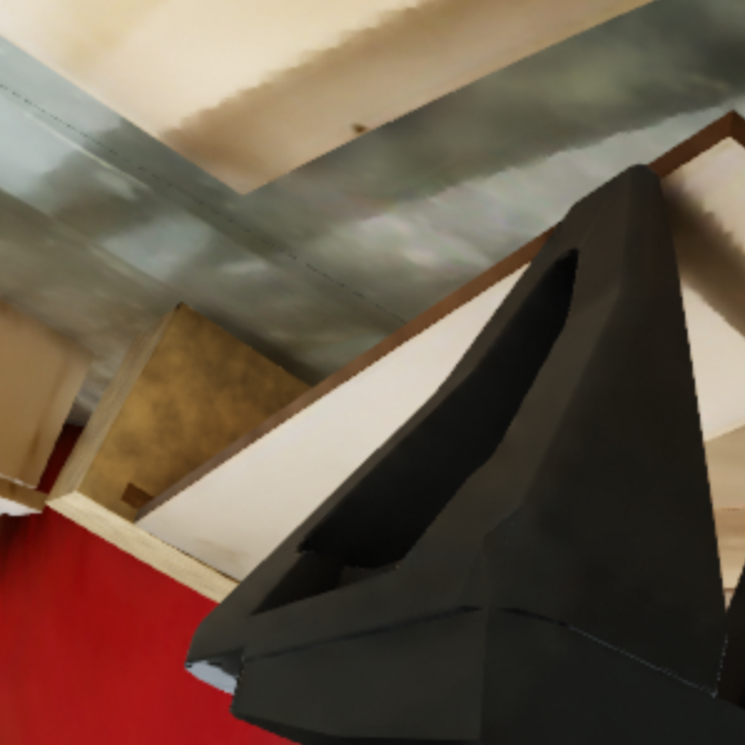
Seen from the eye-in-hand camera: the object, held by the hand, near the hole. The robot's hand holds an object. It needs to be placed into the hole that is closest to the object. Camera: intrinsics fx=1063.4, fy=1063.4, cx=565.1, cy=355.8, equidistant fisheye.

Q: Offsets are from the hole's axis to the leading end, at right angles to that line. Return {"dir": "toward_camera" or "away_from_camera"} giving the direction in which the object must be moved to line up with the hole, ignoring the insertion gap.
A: {"dir": "toward_camera"}
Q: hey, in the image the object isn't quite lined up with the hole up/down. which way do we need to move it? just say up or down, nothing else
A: up
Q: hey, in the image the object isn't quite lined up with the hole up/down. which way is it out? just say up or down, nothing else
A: down
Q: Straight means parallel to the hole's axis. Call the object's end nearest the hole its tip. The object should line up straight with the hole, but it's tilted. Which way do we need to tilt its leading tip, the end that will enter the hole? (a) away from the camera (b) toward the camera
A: a
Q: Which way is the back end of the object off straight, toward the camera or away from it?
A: Away from the camera, by 4°.
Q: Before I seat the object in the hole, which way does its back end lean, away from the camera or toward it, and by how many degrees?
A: Away from the camera, by 4 degrees.
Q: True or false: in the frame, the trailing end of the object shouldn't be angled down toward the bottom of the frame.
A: False
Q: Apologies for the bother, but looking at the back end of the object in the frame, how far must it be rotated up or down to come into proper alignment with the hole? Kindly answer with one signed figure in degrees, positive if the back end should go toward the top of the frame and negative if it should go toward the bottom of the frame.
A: -10°
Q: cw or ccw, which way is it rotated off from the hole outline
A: ccw
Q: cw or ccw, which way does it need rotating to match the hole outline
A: cw
